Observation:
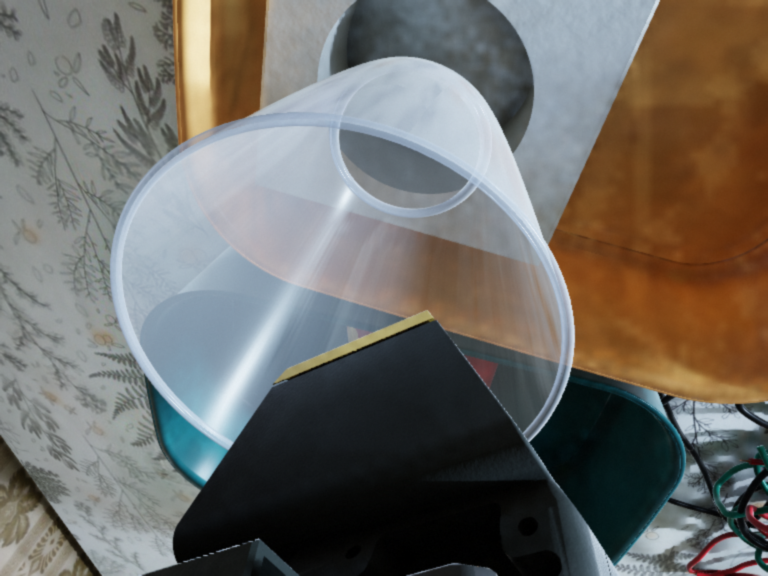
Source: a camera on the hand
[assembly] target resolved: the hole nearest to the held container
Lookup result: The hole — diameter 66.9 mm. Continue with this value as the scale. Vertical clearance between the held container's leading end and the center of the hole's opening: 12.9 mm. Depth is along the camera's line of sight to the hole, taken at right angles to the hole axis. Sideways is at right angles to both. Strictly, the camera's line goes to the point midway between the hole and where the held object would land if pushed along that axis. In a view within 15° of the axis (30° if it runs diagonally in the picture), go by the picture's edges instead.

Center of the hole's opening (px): (422, 97)
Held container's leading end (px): (409, 142)
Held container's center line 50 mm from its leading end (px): (378, 221)
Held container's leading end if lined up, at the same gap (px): (414, 114)
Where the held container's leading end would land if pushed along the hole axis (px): (417, 124)
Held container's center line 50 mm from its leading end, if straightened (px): (371, 232)
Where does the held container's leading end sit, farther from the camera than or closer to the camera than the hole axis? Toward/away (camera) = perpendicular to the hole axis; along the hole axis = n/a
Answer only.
Farther
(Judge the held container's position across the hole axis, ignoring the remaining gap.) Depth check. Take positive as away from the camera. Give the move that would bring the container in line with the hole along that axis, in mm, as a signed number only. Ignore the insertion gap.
-8.8
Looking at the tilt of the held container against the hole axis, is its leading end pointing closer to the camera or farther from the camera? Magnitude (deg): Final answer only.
Farther, 4°
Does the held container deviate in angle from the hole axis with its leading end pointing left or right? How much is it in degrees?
Left, 1°
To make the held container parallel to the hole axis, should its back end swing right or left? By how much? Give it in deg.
Left, 1°
